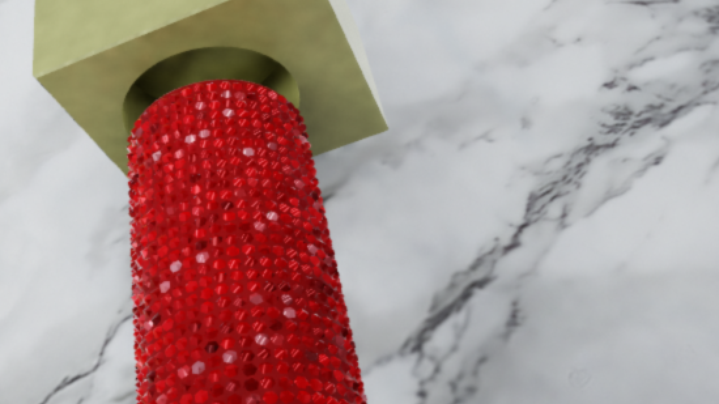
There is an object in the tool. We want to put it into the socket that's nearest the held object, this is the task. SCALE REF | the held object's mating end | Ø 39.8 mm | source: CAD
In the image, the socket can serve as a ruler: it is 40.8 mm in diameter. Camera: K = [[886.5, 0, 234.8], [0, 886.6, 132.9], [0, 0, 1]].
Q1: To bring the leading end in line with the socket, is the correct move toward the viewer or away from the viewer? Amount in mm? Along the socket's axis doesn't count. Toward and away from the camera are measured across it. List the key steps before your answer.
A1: Leading end at (216, 135), socket at (211, 110)
Gap along the axis ≈ 9.3 mm
Pushed straight in, it lands at (211, 104)
Its miss has a component of 6.4 px toward the viewer
Scale that way ≈ 2.89 px/mm
Offset = 6.4 / 2.89 = 2.2 mm
Answer: 2.2 mm away

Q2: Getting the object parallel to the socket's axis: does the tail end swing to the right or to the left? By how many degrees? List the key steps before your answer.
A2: Leading end at (216, 135)
50 mm back along its center line: (242, 341)
If it were straight, that would be at (245, 342)
The difference has a component of 2.8 px to the left
At about 5.42 px/mm, that's 2.8 / 5.42 = 0.5 mm
Its tail end leans asin(0.5 / 50) = 1° that way, so its leading end points to the right
Answer: 1° right

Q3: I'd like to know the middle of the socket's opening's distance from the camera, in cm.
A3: 20.3 cm

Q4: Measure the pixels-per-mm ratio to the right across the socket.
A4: 4.4
